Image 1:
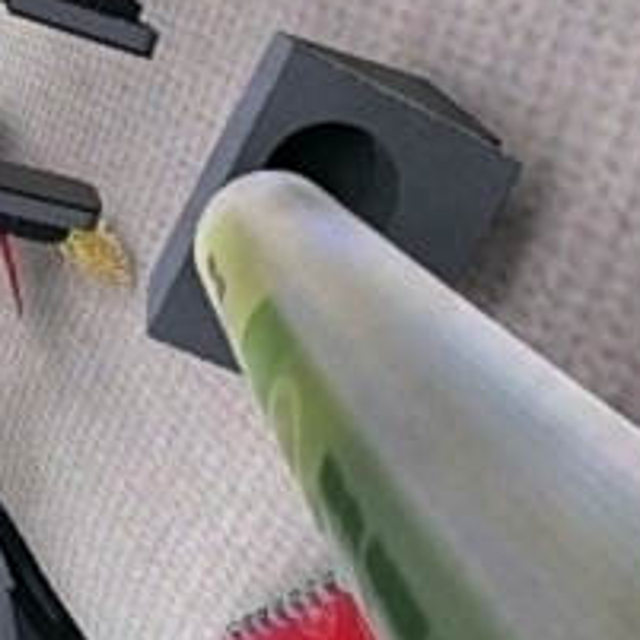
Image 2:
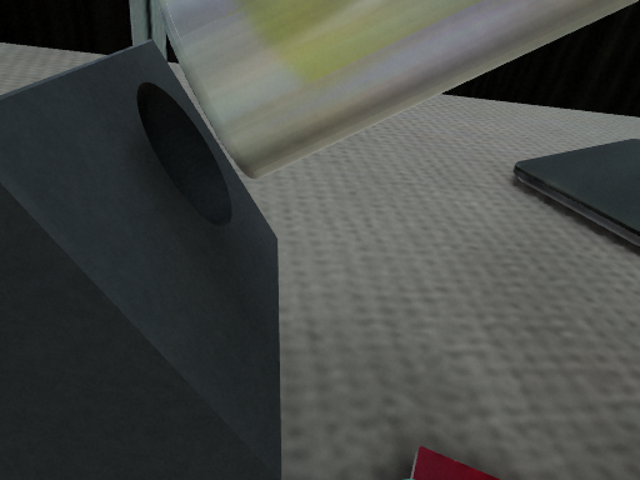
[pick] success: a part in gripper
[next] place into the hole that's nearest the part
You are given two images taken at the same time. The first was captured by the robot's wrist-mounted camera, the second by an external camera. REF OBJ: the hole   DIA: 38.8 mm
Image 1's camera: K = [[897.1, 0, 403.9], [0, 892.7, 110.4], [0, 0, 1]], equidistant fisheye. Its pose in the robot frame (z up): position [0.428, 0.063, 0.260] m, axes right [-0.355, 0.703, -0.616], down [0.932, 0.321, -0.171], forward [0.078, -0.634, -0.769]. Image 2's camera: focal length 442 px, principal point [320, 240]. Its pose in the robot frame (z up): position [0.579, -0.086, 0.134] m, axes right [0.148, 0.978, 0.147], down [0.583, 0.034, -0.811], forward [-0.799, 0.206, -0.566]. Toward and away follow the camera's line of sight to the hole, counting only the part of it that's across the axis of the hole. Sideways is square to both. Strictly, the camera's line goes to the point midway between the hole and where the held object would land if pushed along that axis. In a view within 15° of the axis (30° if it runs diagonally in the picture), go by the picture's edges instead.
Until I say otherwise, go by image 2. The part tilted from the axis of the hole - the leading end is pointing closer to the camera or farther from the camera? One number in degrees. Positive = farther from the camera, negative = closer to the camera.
-6
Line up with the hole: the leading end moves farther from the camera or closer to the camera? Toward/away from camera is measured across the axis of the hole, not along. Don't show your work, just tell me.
farther
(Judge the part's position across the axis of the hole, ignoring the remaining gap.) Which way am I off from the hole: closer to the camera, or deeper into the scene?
Closer to the camera.
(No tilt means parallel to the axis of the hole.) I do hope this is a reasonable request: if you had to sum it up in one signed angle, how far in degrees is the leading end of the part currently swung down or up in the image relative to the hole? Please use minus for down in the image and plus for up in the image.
+2°
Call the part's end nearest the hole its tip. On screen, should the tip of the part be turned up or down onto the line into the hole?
down
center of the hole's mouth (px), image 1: [329, 191]
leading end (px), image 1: [268, 243]
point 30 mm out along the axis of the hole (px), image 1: [350, 224]
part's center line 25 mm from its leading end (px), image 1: [290, 271]
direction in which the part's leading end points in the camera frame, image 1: [-0.34, -0.11, 0.93]
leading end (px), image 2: [207, 96]
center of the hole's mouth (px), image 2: [190, 156]
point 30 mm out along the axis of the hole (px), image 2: [297, 100]
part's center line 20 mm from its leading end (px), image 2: [298, 52]
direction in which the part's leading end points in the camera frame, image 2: [-0.91, 0.42, 0.03]
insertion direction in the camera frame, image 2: [-0.90, 0.42, 0.14]
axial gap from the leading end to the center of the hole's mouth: 15.3 mm
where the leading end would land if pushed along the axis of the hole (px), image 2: [143, 131]
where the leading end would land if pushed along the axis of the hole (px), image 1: [262, 225]
